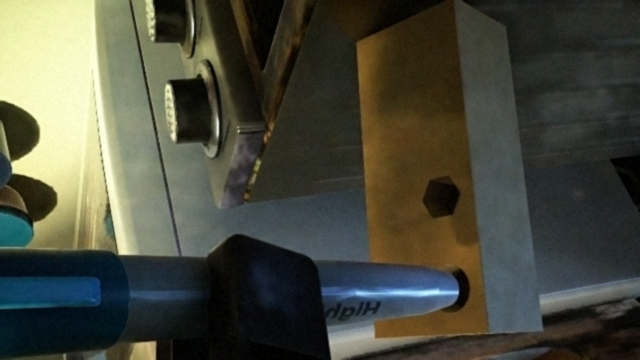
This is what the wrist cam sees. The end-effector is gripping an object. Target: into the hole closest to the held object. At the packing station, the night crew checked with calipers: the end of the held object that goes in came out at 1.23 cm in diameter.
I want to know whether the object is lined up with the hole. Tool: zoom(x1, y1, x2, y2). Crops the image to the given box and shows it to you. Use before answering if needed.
zoom(350, 130, 580, 360)
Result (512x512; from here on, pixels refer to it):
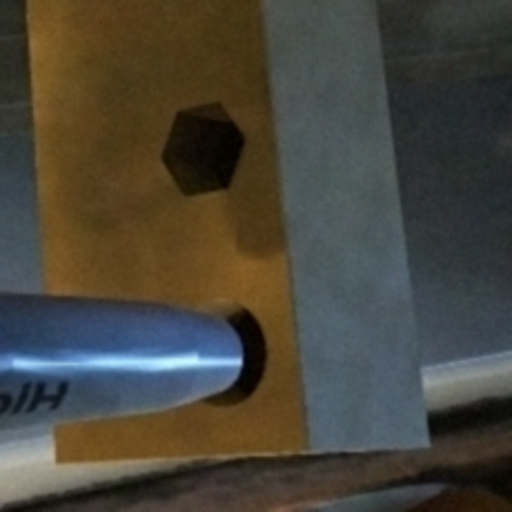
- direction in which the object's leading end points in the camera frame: [0.69, 0.10, 0.72]
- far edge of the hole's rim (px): (176, 350)

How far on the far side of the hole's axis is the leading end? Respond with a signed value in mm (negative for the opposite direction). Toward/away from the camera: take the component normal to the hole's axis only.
-7.2

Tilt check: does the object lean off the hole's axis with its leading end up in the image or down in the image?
up

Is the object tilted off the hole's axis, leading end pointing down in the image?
no

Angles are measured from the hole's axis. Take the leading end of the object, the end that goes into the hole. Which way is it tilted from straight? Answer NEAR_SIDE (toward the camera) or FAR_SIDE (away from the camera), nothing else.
FAR_SIDE

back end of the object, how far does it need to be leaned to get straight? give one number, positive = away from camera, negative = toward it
+1.9°
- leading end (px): (210, 354)
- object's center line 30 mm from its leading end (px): (53, 358)
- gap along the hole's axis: 12.6 mm
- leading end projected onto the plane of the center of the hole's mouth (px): (268, 356)
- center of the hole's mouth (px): (220, 352)
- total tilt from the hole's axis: 3.0 degrees
